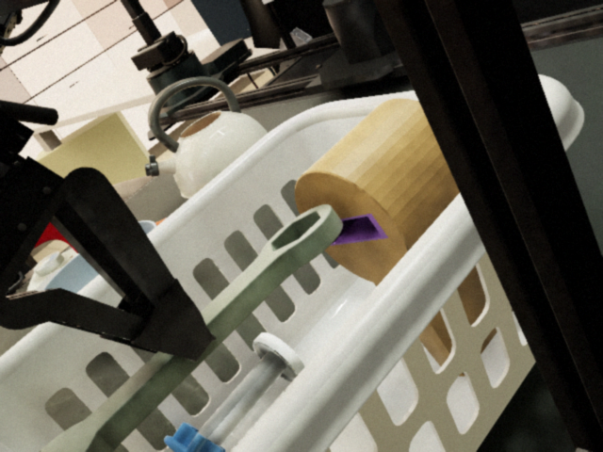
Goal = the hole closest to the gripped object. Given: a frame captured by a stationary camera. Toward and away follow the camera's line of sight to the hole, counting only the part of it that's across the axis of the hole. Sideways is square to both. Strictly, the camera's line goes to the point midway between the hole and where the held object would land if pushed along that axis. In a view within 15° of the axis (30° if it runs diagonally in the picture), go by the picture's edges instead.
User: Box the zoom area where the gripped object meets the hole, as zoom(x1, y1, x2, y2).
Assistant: zoom(120, 100, 470, 450)
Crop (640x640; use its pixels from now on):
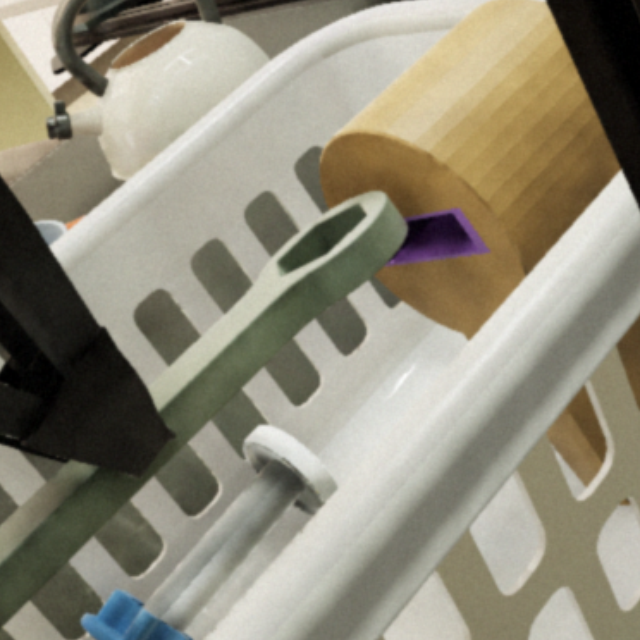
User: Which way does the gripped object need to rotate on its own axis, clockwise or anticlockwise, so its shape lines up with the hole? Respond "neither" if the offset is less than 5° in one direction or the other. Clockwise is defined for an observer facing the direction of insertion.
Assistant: neither
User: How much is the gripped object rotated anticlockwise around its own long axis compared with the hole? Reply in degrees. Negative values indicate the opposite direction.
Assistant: -1
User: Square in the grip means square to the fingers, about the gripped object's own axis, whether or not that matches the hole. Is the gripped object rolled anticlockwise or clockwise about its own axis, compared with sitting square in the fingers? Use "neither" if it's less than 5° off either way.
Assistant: neither
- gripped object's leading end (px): [381, 206]
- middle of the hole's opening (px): [419, 239]
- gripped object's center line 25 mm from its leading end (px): [313, 271]
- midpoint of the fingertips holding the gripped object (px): [149, 451]
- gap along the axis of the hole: 3 mm
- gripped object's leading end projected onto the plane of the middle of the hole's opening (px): [389, 199]
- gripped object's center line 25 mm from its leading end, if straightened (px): [314, 272]
